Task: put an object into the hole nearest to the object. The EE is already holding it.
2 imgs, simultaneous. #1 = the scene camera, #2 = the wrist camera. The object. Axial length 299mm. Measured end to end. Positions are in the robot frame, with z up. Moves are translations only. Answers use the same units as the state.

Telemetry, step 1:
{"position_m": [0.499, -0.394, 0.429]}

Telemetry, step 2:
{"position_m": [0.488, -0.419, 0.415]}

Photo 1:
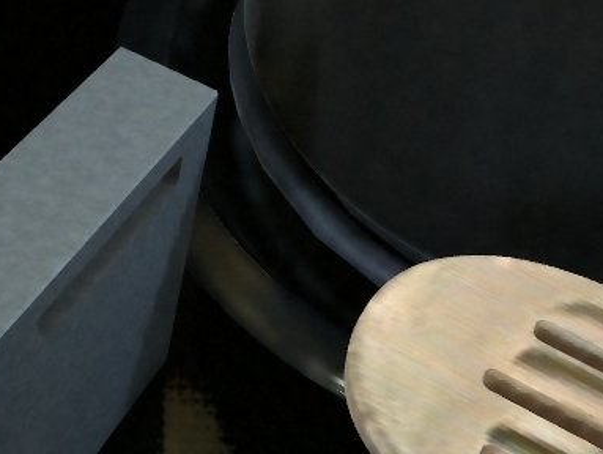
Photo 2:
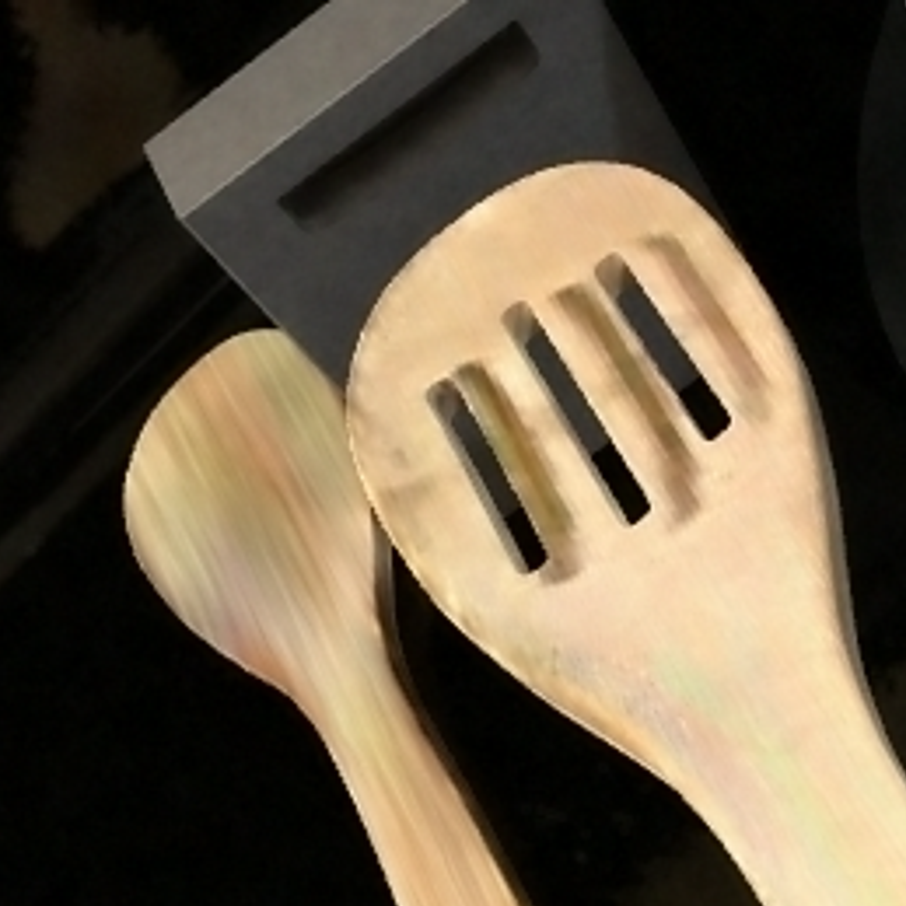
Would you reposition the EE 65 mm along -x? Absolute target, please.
[0.423, -0.419, 0.415]
